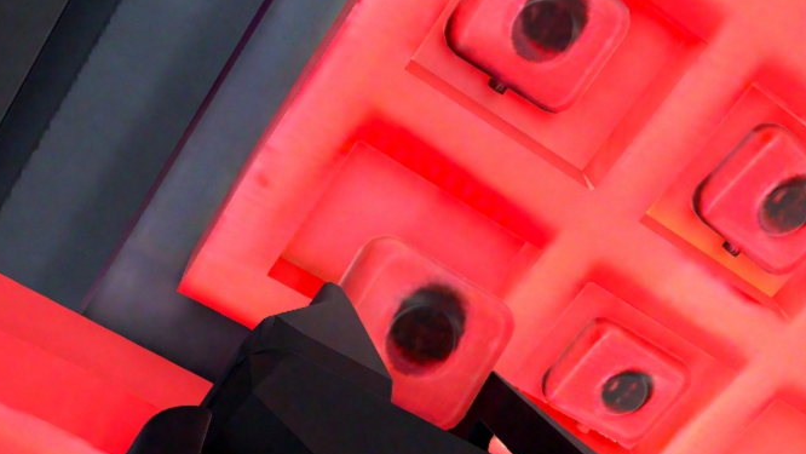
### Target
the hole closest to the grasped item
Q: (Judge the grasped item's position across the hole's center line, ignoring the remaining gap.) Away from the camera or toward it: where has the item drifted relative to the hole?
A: Toward it
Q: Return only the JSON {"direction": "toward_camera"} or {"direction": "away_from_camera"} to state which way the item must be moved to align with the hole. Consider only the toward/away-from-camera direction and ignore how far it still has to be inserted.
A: {"direction": "away_from_camera"}
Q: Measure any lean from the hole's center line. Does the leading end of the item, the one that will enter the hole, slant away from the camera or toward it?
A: away
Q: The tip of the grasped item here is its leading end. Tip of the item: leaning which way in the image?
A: Left
